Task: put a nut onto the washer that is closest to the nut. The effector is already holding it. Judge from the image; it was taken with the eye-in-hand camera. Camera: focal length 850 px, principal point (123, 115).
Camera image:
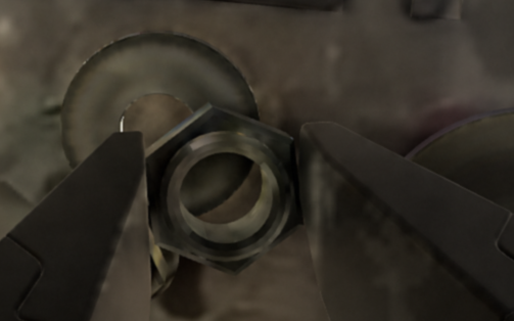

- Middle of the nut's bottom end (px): (219, 182)
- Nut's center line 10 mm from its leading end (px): (226, 198)
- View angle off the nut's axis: 13 degrees
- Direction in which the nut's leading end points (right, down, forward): [0.03, -0.13, 0.99]
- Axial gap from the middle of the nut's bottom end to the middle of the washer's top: 5.3 mm
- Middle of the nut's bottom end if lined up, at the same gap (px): (155, 144)
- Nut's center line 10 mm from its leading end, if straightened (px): (218, 212)
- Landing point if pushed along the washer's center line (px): (219, 168)

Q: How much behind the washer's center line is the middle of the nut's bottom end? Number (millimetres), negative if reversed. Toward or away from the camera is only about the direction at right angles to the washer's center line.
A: 4.3

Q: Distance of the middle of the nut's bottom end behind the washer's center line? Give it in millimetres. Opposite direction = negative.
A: 4.3

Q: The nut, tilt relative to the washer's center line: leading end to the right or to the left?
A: Left

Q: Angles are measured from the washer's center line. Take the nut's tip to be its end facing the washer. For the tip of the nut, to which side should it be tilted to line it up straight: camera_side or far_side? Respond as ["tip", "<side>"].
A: ["tip", "camera_side"]

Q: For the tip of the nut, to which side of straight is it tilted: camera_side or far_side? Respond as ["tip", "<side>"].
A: ["tip", "far_side"]
